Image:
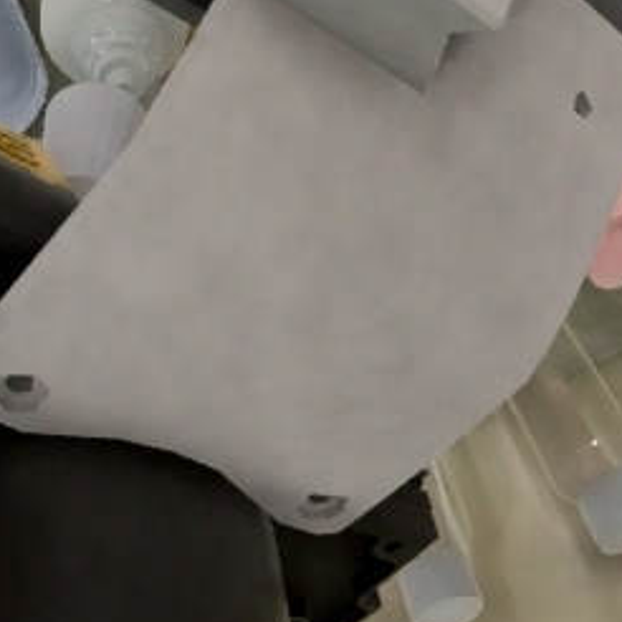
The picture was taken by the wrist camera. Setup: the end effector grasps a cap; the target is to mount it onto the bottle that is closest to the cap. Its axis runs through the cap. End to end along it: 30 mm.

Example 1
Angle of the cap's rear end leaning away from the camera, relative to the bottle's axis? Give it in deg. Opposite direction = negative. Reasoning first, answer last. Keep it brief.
If it were straight, the cap would be seen about 26° from end-on
It's seen about 38° from end-on
Its rear end leans 38 - 26 = 12° farther from the camera, so its leading end points closer to the camera
Answer: 12

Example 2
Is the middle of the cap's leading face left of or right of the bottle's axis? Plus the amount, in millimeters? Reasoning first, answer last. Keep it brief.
Leading end at [96, 123], bottle at [123, 92]
Gap along the axis ≈ 5.3 mm
Pushed straight on, it lands at [96, 113]
Its miss has a component of 28.2 px left
Scale that way ≈ 4.13 px/mm
Offset = 28.2 / 4.13 = 6.8 mm
Answer: 6.8 mm left

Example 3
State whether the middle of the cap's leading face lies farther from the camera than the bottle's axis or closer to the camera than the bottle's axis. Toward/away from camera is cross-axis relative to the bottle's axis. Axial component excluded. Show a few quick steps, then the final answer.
Leading end at [96, 123], bottle at [123, 92]
Gap along the axis ≈ 5.3 mm
Pushed straight on, it lands at [96, 113]
Its miss has a component of 19.6 px farther from the camera
Scale that way ≈ 3.75 px/mm
Offset = 19.6 / 3.75 = 5.2 mm
Answer: Farther

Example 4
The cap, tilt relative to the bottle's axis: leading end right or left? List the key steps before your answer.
Leading end at [96, 123]
20 mm back along its center line: [85, 178]
If it were straight, that would be at [98, 163]
The difference has a component of 13.6 px left
At about 4.57 px/mm, that's 13.6 / 4.57 = 3.0 mm
Its rear end leans asin(3.0 / 20) = 9° that way, so its leading end points right
Answer: Right

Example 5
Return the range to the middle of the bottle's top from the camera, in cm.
20.3 cm

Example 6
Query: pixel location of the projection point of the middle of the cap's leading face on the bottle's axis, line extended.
[124, 101]

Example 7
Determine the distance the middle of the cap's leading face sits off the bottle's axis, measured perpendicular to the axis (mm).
8.6
